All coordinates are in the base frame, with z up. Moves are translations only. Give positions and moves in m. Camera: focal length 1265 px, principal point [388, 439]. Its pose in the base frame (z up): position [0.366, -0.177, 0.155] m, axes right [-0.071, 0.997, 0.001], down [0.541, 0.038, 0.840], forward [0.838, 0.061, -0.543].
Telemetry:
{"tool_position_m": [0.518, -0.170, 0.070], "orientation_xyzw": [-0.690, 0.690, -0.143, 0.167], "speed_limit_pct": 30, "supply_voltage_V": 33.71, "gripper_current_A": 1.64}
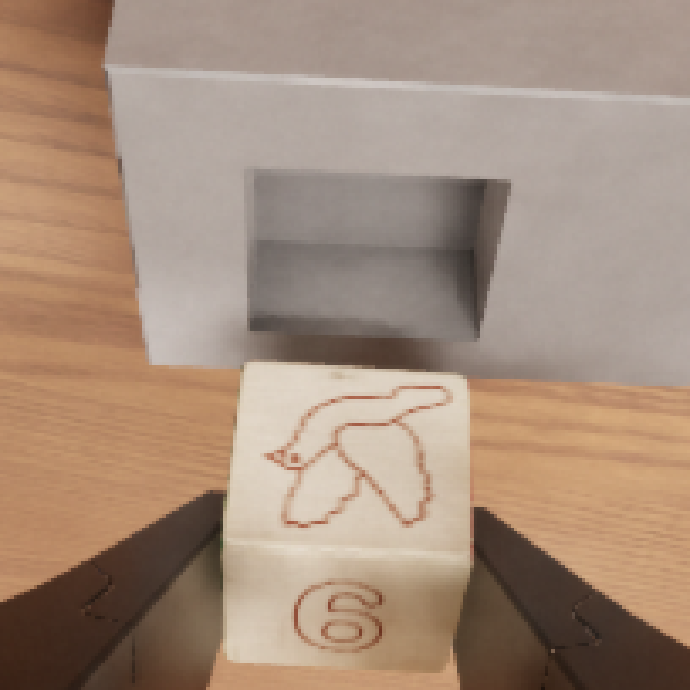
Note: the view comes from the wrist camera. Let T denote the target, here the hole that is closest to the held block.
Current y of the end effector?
-0.170
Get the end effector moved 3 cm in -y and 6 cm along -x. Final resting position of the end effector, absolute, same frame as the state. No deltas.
[0.458, -0.200, 0.070]
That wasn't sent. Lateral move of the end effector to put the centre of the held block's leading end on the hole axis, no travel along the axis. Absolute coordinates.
[0.500, -0.168, 0.070]
